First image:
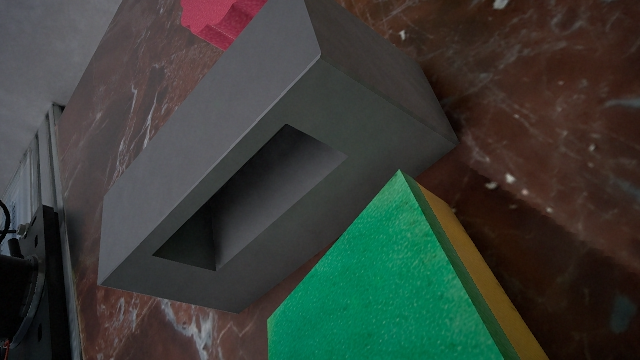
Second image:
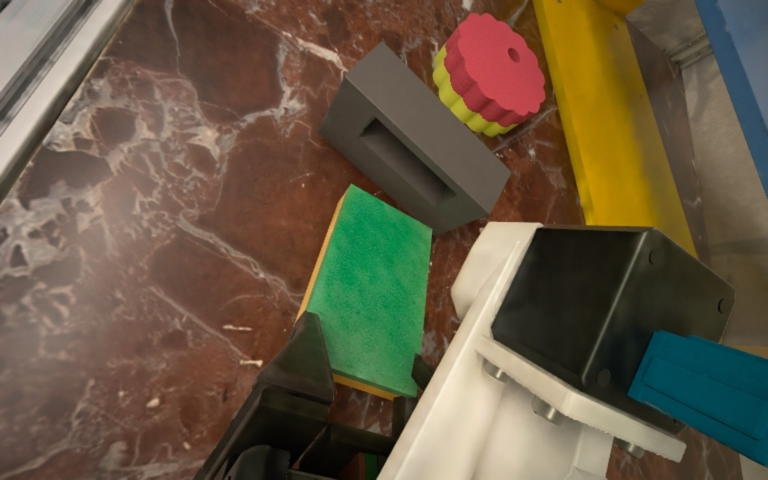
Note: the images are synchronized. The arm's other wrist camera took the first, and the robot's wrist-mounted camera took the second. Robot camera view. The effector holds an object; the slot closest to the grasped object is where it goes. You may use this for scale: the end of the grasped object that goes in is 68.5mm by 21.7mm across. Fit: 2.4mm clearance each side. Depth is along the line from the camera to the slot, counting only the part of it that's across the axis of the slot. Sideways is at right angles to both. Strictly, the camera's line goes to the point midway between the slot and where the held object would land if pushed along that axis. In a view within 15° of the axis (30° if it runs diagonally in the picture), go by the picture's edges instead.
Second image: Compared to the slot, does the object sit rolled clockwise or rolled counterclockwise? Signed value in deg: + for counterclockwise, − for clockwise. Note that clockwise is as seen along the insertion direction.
1.4
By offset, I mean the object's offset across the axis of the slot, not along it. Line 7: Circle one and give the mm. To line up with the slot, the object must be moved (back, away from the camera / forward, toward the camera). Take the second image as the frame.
Forward, toward the camera, 32.6 mm
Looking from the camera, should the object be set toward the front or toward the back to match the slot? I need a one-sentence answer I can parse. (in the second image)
It should be set toward the front.
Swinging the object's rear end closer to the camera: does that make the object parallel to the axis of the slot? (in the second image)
No
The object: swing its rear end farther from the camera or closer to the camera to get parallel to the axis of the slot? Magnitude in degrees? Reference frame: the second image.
Farther, 15.5 degrees
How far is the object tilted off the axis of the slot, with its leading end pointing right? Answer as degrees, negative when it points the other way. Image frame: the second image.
-16.5
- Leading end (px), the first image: x=354, y=263
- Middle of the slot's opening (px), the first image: x=245, y=208
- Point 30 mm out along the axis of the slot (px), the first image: x=256, y=288
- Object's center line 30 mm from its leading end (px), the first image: x=374, y=327
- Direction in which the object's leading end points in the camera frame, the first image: [-0.12, -0.46, 0.88]
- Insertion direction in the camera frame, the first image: [-0.20, -0.75, 0.63]
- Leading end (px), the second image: x=386, y=215
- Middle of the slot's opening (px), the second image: x=406, y=165
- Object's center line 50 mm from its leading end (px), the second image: x=373, y=272
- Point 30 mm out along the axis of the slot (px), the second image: x=383, y=195
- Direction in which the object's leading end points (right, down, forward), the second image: [0.16, -0.77, 0.62]
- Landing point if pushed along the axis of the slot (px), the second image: x=400, y=195
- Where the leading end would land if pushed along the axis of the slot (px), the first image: x=339, y=211
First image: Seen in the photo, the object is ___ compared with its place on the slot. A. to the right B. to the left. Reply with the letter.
A
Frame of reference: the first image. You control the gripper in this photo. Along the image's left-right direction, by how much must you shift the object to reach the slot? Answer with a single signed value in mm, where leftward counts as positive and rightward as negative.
+31.1 mm
